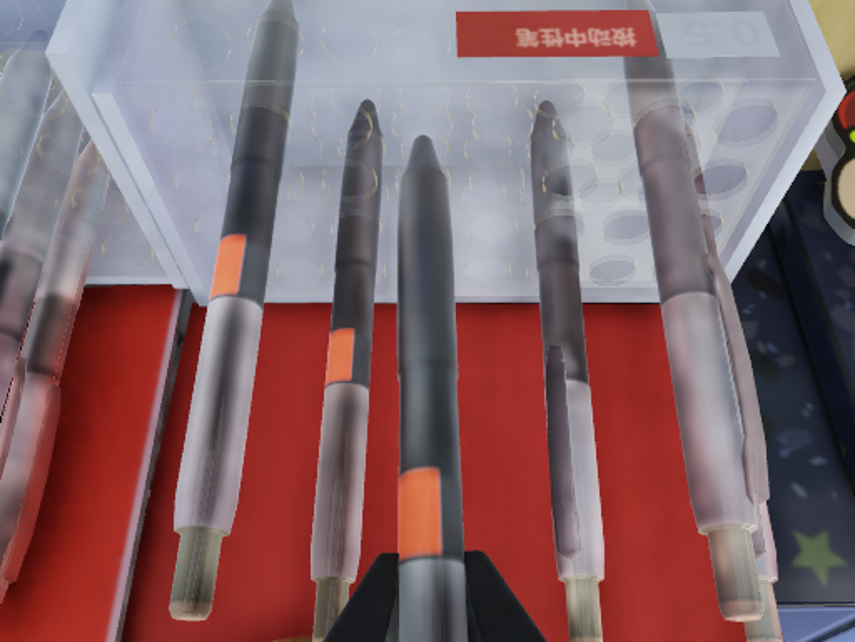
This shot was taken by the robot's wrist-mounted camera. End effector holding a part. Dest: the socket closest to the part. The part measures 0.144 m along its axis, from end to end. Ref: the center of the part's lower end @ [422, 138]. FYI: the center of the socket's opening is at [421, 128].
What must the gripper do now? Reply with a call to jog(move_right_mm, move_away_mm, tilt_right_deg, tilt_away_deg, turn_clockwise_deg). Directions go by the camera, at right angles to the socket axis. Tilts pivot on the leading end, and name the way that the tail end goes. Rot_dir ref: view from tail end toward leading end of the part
jog(-0.2, -1.7, -1, 0, 0)
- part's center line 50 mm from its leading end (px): [426, 337]
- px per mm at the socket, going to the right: 4.7
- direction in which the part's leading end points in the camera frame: [-0.02, -0.84, 0.54]
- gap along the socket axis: 1.4 mm
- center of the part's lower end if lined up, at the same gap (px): [421, 132]
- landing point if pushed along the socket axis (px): [422, 133]
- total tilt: 1.3°
